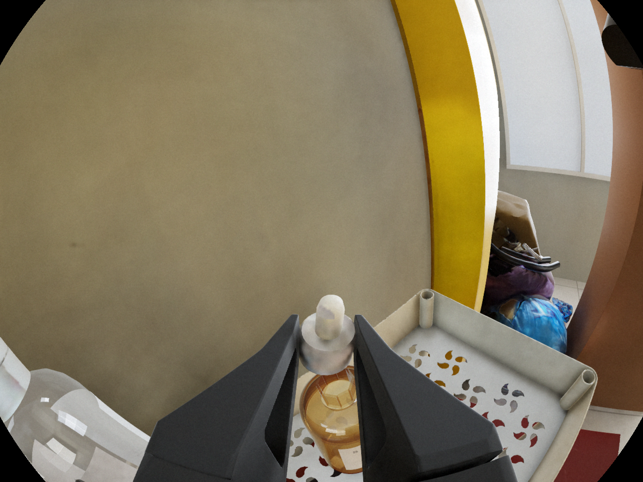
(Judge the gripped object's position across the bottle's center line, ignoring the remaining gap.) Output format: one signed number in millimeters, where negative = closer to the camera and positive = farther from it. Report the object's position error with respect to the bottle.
4.0
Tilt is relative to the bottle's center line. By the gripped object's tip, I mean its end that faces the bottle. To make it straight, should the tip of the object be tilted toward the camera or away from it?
The tip should be tilted 8° toward the camera.
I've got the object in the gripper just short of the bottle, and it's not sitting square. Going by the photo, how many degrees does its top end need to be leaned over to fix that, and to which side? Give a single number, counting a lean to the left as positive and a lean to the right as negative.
10°
